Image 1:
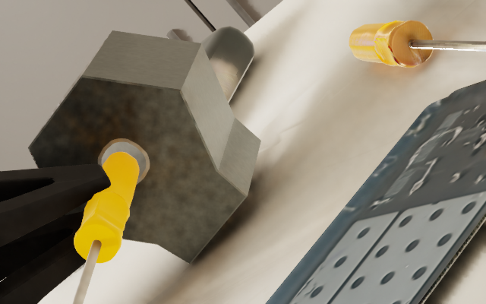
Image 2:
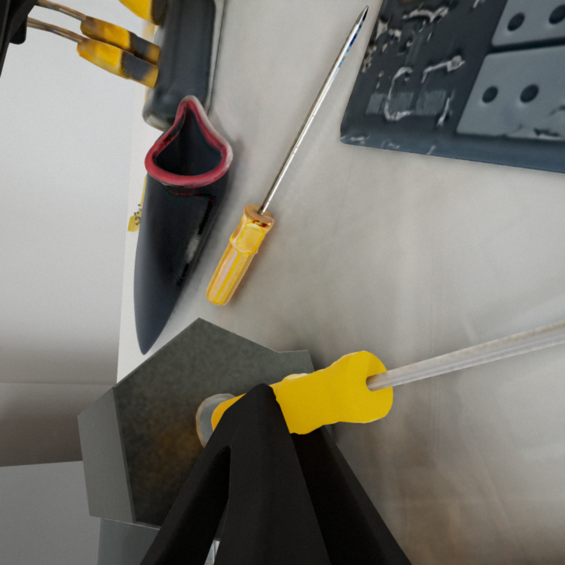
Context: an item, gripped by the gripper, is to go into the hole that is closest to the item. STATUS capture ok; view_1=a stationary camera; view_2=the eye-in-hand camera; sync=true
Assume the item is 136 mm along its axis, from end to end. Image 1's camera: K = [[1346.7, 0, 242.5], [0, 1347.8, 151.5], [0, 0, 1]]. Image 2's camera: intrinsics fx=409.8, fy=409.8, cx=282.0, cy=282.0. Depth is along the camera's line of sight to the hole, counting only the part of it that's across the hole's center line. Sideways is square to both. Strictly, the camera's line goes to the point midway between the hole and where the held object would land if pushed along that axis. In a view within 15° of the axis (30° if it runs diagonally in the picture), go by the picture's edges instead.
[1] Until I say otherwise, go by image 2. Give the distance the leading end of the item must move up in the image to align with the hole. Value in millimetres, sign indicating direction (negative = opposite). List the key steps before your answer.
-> Leading end at [226, 423], hole at [223, 423]
Gap along the axis ≈ 1.8 mm
Pushed straight in, it lands at [223, 424]
Its miss has a component of 0.8 px down in the image
Scale that way ≈ 3.84 px/mm
Offset = 0.8 / 3.84 = 0.2 mm
Final answer: 0.2

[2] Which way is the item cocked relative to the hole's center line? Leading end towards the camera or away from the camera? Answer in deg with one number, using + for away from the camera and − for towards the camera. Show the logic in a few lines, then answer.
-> Leading end at [226, 423]
50 mm back along its center line: [365, 384]
If it were straight, that would be at [352, 385]
The difference has a component of 13.5 px away from the camera
At about 3.92 px/mm, that's 13.5 / 3.92 = 3.4 mm
Its back end leans asin(3.4 / 50) = 4° that way, so its leading end points towards the camera
Final answer: -4
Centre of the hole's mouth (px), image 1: [123, 163]
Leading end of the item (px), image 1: [122, 165]
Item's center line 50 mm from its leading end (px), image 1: [98, 242]
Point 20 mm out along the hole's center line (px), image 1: [111, 188]
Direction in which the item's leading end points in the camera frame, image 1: [0.05, -0.41, 0.91]
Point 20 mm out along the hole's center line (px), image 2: [260, 411]
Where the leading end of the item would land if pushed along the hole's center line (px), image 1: [123, 163]
